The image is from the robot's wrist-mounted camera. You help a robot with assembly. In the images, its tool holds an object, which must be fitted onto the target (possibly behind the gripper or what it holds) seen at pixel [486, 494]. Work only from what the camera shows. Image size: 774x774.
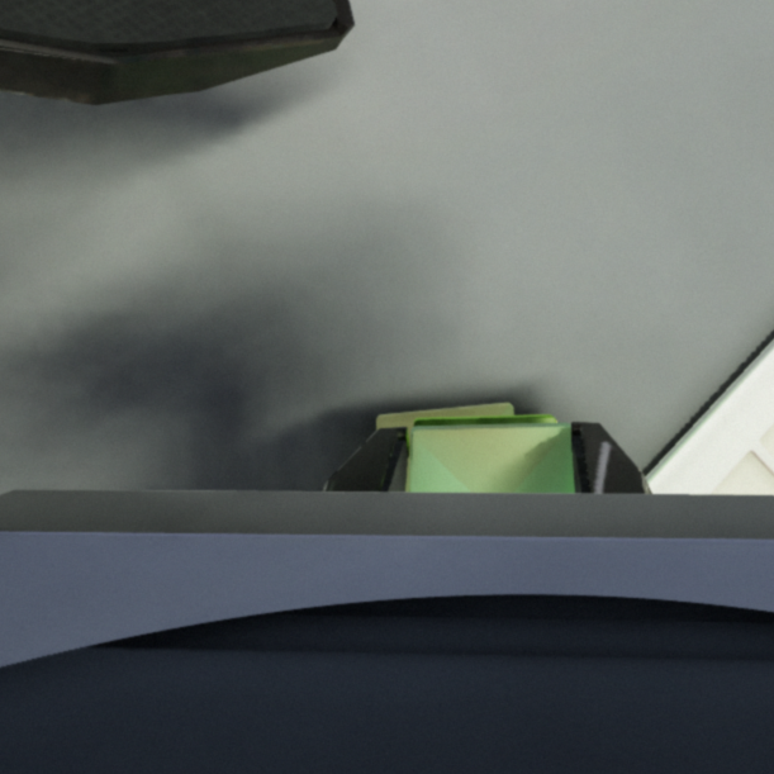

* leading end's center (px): [491, 507]
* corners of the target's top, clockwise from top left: [413, 419], [557, 415], [561, 570], [412, 577]
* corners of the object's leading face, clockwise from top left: [410, 425], [571, 421], [571, 588], [407, 597]
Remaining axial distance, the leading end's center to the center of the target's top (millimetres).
Can't tell exactly when looking along the axis: about 9 to 25 mm. A look from the side would help.
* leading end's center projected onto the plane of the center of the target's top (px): [482, 486]
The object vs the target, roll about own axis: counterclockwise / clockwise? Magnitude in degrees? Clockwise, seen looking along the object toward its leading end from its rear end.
clockwise, 0.6°
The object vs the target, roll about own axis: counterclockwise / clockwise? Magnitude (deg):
clockwise, 0.6°
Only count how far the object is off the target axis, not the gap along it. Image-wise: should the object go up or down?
Down
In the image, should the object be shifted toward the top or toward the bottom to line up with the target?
Toward the bottom
